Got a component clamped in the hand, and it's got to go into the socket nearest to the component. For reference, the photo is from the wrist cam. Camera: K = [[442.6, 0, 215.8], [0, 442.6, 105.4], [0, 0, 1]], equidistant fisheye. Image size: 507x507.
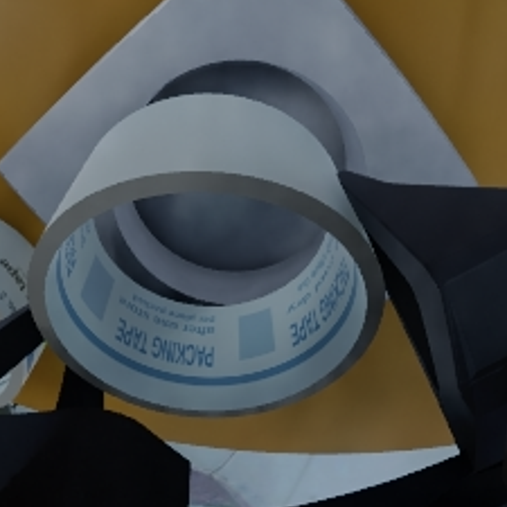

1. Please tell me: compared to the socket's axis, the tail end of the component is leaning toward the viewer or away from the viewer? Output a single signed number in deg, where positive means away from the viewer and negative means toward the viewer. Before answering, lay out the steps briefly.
Leading end at [209, 222]
30 mm back along its center line: [206, 287]
If it were straight, that would be at [207, 265]
The difference has a component of 23.0 px away from the viewer
At about 3.37 px/mm, that's 23.0 / 3.37 = 6.8 mm
Its tail end leans asin(6.8 / 30) = 13° that way, so its leading end points toward the viewer
Answer: 13
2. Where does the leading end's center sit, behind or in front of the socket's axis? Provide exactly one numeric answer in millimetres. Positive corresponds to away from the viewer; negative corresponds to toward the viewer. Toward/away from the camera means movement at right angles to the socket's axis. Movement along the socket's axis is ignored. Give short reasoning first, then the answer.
Leading end at [209, 222], socket at [240, 192]
Gap along the axis ≈ 12.1 mm
Pushed straight in, it lands at [210, 209]
Its miss has a component of 15.3 px away from the viewer
Scale that way ≈ 2.77 px/mm
Offset = 15.3 / 2.77 = 5.5 mm
Answer: 5.5
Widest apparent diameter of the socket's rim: 256 px
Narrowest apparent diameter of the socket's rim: 243 px
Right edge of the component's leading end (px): [342, 215]
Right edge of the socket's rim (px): [367, 183]
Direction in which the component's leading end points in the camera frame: [0.02, -0.34, 0.94]
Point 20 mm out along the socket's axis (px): [244, 213]
